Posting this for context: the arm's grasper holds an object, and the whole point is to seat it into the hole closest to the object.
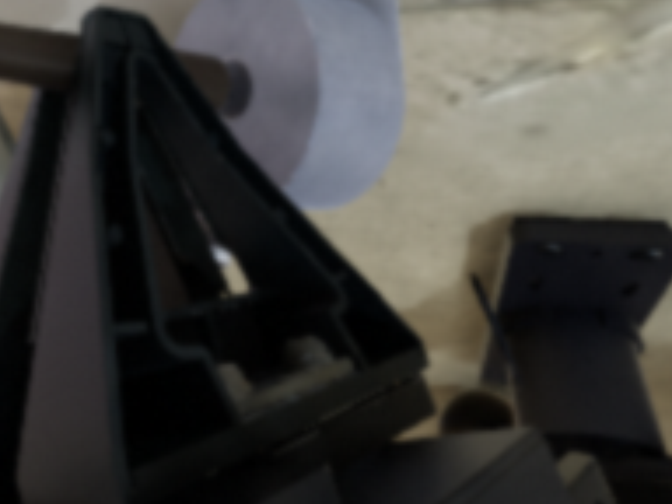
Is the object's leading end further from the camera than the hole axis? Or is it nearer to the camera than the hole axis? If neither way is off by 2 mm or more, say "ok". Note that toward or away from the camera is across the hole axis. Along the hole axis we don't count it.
nearer

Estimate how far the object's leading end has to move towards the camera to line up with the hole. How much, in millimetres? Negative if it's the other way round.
-5.4

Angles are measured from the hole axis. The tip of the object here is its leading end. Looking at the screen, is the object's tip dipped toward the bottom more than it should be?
Yes

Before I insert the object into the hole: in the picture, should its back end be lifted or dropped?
Dropped

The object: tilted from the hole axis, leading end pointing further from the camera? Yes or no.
yes
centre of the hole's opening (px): [231, 89]
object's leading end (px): [211, 85]
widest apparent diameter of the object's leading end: 59 px
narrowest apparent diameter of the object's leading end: 41 px
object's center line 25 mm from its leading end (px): [130, 72]
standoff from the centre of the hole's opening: 10.9 mm
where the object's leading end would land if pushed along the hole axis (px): [245, 89]
